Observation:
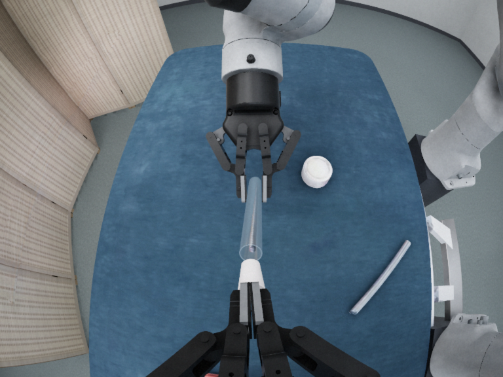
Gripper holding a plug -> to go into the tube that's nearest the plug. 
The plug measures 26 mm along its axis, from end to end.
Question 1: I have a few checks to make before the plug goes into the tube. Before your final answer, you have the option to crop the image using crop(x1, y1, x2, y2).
crop(200, 220, 300, 320)
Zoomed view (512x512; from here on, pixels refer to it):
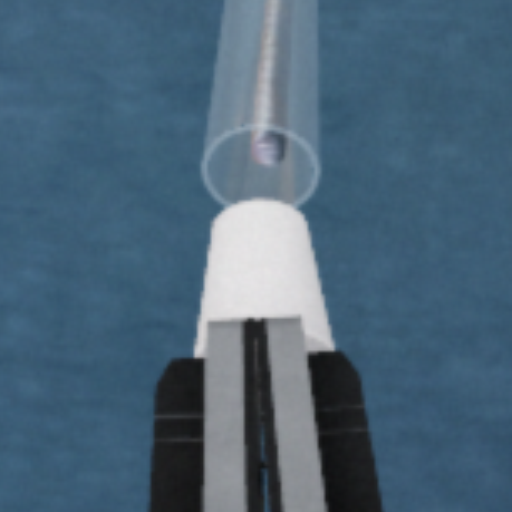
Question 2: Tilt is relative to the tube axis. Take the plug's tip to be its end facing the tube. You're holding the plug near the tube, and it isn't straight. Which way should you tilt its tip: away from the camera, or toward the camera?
away
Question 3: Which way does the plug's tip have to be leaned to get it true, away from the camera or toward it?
Away
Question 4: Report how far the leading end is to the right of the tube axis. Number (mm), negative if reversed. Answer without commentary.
0.3
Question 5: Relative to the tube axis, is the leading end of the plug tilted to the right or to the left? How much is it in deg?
Left, 4°
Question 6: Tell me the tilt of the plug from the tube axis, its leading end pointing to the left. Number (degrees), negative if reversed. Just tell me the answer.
4
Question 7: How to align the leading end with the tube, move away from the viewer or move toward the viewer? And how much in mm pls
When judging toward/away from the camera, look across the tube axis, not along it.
Away, 4.1 mm
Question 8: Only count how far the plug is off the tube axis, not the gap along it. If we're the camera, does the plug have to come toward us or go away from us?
away from us
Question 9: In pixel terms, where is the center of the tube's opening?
[260, 173]
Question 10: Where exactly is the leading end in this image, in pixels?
[259, 224]
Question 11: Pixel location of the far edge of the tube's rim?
[258, 213]
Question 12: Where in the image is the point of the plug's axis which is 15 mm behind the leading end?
[262, 302]
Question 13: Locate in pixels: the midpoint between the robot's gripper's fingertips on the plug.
[260, 393]
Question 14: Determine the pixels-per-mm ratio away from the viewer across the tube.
4.4
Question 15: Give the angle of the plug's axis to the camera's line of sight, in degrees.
55°
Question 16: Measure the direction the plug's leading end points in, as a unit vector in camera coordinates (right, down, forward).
[-0.03, -0.58, 0.82]
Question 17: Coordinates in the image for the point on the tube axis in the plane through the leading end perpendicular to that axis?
[256, 243]
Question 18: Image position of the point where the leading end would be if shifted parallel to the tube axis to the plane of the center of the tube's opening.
[263, 155]
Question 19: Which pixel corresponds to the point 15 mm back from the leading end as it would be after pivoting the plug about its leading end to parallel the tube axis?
[256, 287]
